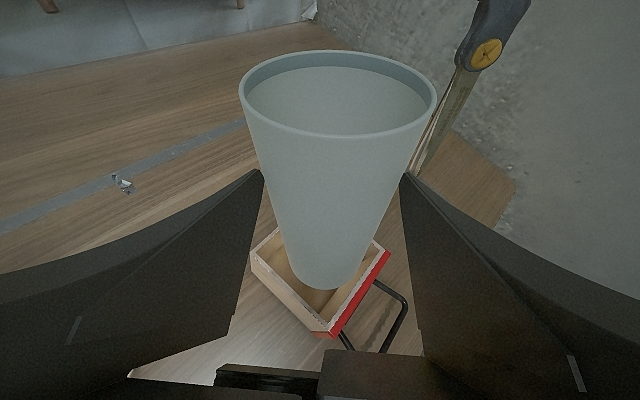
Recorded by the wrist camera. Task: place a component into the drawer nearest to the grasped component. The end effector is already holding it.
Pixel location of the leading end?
(324, 254)

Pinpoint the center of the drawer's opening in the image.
(321, 251)

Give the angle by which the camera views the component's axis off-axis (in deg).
27°

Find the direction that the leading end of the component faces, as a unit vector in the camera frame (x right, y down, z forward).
[-0.02, 0.65, 0.76]

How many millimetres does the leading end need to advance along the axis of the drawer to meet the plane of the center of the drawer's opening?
Unclear at this size: about 1 to 28 mm. A closer look would settle it.

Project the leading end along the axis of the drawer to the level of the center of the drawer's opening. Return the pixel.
(319, 260)

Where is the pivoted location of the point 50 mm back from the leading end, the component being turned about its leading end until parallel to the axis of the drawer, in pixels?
(339, 238)

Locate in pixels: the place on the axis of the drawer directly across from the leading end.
(327, 245)

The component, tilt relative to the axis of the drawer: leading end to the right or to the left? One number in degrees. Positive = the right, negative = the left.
+12

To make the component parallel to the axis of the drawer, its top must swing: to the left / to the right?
Right

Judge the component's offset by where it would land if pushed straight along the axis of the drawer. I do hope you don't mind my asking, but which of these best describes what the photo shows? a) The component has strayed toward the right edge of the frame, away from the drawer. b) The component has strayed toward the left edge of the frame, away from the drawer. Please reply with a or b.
b

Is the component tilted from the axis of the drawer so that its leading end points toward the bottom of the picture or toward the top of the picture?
Down

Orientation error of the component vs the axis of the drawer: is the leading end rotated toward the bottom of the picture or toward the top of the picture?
Down

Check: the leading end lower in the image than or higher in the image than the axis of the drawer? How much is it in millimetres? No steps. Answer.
Lower, 10.6 mm
